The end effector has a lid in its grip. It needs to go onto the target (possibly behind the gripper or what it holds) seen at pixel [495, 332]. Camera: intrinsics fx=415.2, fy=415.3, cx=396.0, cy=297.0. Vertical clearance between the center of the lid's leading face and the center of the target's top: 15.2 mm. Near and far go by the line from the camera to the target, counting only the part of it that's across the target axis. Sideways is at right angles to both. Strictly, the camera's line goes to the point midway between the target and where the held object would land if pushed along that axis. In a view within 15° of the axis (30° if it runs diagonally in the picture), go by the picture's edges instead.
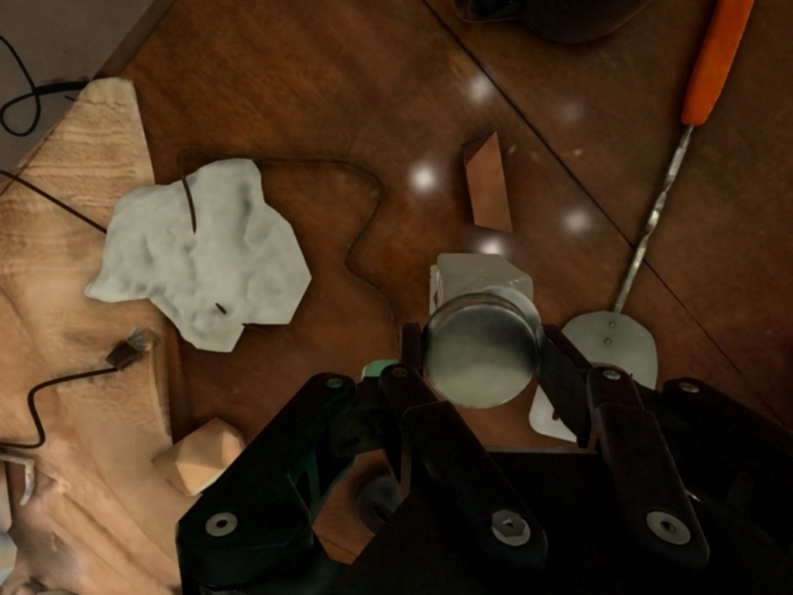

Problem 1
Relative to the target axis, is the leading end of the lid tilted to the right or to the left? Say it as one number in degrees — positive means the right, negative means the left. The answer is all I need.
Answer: 0

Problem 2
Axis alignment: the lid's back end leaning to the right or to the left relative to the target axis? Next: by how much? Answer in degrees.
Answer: 0°

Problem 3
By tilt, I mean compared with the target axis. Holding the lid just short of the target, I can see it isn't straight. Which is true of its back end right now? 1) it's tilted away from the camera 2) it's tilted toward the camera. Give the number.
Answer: 1

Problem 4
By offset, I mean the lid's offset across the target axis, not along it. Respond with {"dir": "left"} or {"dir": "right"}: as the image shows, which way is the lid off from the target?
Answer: {"dir": "left"}

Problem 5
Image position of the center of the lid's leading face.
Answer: (475, 346)

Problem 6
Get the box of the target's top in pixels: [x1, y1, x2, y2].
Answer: [450, 287, 542, 374]

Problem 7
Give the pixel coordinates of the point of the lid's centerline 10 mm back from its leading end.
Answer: (480, 356)

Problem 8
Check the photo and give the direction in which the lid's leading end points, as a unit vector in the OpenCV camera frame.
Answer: [0.01, -0.27, 0.96]

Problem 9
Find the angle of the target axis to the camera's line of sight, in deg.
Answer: 21°

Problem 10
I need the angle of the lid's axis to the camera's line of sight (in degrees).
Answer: 25°

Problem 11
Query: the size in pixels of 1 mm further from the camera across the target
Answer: 2.2

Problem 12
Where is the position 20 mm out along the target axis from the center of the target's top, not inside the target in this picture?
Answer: (505, 348)

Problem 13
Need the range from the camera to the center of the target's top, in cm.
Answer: 18.4 cm

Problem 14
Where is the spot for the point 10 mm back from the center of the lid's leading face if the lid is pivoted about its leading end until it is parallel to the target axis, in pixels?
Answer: (479, 355)
